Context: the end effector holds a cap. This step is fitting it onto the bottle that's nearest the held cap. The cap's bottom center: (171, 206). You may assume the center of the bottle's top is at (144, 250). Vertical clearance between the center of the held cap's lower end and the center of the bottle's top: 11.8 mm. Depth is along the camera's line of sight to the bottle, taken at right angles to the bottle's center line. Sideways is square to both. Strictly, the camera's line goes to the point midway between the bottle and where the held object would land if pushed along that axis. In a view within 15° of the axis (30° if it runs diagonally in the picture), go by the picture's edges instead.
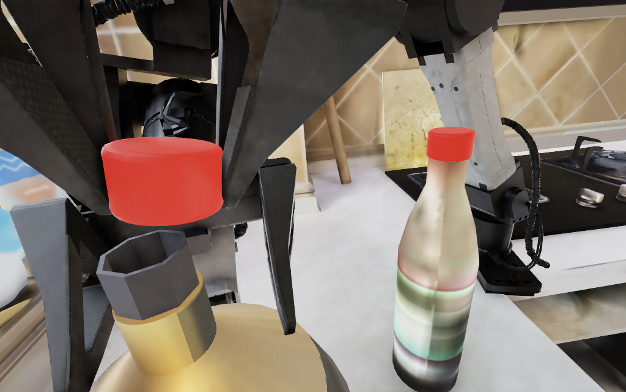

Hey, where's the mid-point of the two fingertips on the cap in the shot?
(173, 197)
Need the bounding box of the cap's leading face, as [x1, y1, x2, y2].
[111, 191, 222, 228]
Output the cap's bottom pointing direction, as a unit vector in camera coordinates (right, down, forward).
[-0.09, 0.94, 0.32]
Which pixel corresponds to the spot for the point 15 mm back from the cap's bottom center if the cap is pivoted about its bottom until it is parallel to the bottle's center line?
(157, 161)
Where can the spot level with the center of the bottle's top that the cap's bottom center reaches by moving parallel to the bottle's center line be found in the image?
(181, 238)
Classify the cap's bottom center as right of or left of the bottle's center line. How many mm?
11 mm right
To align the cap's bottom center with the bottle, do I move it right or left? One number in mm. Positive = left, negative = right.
+11
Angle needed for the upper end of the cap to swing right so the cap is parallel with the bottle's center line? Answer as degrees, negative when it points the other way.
-10.2
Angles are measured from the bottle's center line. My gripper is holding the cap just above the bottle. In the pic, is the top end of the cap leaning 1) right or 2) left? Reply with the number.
1
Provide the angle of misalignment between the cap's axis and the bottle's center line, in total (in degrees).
10.4
